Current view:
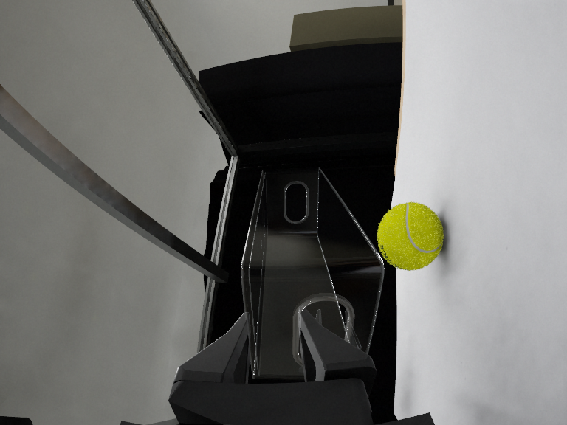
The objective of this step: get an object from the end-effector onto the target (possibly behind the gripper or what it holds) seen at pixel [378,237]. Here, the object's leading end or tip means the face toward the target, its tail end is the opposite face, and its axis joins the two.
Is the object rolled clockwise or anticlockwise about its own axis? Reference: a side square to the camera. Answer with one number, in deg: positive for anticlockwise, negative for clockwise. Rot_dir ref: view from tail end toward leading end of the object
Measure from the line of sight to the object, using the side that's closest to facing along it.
-25.9

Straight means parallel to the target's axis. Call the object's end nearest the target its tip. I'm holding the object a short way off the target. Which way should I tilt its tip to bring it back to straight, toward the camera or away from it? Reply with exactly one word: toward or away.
toward

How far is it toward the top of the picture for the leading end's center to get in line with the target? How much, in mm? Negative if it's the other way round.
+3.7

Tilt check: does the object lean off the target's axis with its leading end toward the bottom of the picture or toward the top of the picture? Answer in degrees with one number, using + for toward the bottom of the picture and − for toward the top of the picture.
-0.4

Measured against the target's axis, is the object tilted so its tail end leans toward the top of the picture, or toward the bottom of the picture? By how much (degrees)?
down, 0.4 deg
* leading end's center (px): (335, 242)
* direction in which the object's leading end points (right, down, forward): [1.00, -0.02, 0.02]
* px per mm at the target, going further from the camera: 0.1
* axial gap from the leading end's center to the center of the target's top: 41.1 mm
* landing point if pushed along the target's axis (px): (378, 241)
